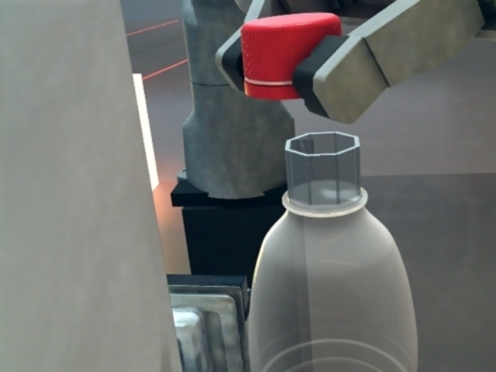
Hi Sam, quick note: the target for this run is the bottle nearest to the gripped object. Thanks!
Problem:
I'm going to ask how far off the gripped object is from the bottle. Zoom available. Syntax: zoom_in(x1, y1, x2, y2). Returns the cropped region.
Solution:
zoom_in(160, 0, 410, 250)
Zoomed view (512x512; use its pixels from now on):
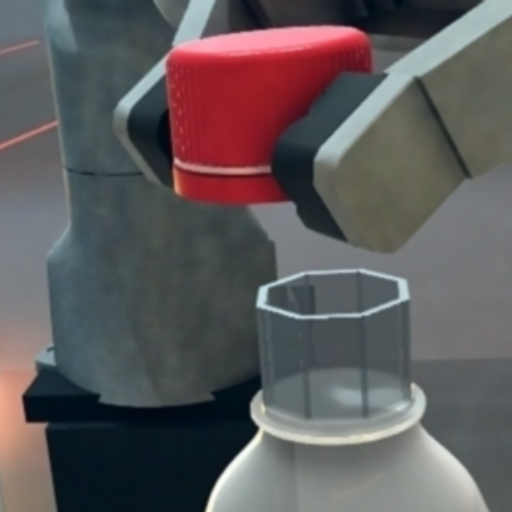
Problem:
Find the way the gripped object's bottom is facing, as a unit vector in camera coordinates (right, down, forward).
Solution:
[0.10, 0.92, 0.37]
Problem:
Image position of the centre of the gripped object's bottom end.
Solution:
x=276, y=181
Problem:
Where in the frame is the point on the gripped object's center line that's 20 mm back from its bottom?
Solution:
x=266, y=49
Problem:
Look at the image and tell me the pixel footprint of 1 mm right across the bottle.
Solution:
6.1
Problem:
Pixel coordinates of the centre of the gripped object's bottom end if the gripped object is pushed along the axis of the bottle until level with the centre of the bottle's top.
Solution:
x=284, y=304
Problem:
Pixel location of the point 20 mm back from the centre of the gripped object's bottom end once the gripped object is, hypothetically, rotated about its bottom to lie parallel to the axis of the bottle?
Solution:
x=268, y=49
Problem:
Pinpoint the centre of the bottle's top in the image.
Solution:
x=332, y=292
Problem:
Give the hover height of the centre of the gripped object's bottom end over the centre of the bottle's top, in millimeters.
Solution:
20.0 mm
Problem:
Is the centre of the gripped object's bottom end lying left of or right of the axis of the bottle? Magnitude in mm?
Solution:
left, 7.8 mm
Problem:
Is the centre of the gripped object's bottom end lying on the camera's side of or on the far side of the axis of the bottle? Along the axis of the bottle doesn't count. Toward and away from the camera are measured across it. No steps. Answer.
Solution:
camera's side
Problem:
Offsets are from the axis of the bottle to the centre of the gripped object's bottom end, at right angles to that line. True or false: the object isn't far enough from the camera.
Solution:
True
